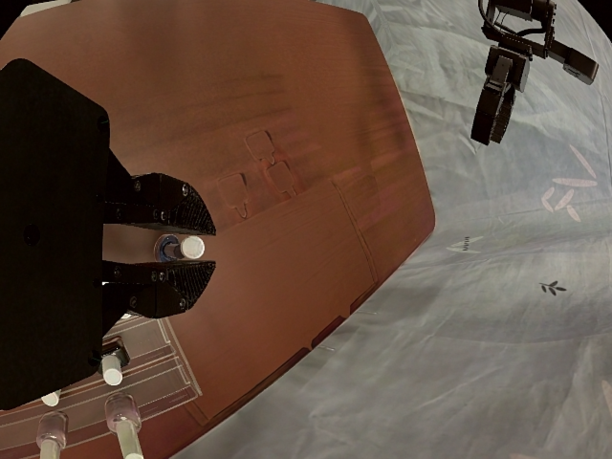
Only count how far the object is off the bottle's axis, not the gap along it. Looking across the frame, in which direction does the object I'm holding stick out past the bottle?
To the right.

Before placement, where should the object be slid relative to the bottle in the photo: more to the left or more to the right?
It should be slid more to the left.

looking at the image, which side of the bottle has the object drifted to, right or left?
right

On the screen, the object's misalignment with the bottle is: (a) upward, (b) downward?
(a) upward

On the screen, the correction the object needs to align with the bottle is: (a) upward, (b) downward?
(b) downward

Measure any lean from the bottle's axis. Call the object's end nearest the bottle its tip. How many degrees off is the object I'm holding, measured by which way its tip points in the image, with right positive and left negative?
15°

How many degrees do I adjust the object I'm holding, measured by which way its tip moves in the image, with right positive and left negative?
-15°
